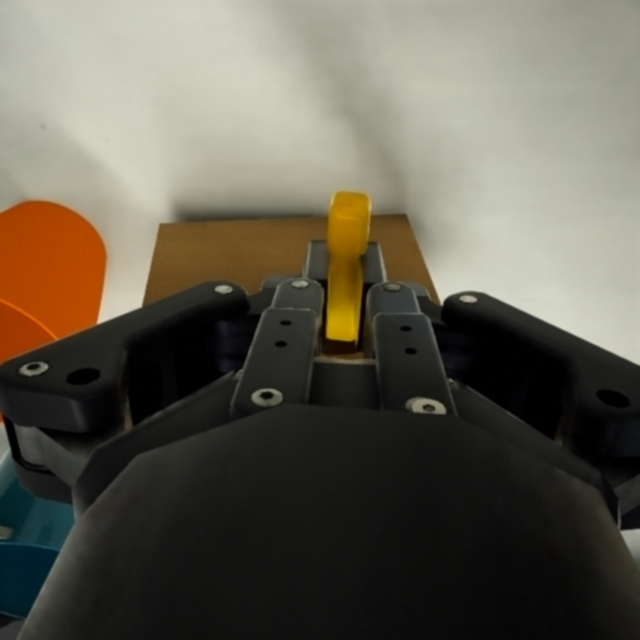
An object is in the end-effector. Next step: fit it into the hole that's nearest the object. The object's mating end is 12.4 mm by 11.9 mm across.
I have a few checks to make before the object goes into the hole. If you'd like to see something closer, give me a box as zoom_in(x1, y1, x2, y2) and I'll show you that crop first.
zoom_in(250, 240, 420, 410)
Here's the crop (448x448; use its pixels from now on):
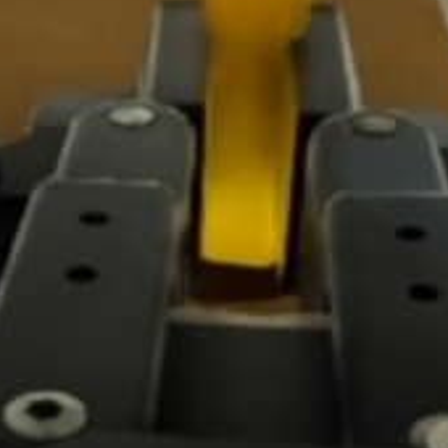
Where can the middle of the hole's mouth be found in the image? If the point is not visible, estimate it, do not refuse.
(235, 265)
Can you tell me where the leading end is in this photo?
(240, 242)
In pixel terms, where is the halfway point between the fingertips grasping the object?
(249, 75)
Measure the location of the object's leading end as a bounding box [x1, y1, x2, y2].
[194, 210, 284, 275]
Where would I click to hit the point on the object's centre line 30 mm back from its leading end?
(252, 62)
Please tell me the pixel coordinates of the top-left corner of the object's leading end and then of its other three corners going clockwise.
(205, 210), (284, 218), (277, 275), (194, 266)
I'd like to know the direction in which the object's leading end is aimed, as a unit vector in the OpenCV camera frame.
[-0.02, 0.73, 0.68]
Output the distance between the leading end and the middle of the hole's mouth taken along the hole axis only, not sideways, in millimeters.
1.5 mm
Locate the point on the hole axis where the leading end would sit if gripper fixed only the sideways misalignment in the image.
(236, 257)
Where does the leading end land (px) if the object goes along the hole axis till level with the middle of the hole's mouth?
(240, 250)
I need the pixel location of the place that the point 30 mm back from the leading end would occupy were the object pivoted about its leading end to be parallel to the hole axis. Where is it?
(249, 58)
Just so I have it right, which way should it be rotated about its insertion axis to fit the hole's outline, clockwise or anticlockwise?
Anticlockwise
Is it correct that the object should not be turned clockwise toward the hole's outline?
Yes
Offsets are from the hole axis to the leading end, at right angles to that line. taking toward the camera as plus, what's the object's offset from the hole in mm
-2.9 mm
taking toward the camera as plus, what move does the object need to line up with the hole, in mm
+2.9 mm
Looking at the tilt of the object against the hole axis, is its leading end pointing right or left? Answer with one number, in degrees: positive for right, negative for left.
-1
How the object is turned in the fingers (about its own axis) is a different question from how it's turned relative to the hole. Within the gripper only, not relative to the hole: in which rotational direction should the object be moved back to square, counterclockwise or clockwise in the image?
Counterclockwise
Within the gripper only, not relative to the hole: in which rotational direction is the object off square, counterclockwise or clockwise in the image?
Clockwise
